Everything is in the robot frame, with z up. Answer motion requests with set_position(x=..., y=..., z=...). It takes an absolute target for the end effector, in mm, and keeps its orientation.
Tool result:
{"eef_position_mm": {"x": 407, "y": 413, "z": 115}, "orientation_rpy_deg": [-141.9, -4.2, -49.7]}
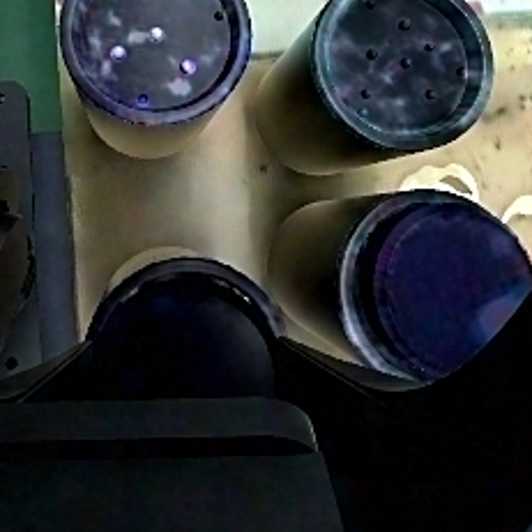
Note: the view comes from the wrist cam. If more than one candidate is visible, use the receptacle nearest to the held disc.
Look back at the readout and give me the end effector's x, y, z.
{"x": 407, "y": 413, "z": 115}

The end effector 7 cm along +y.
set_position(x=407, y=483, z=115)
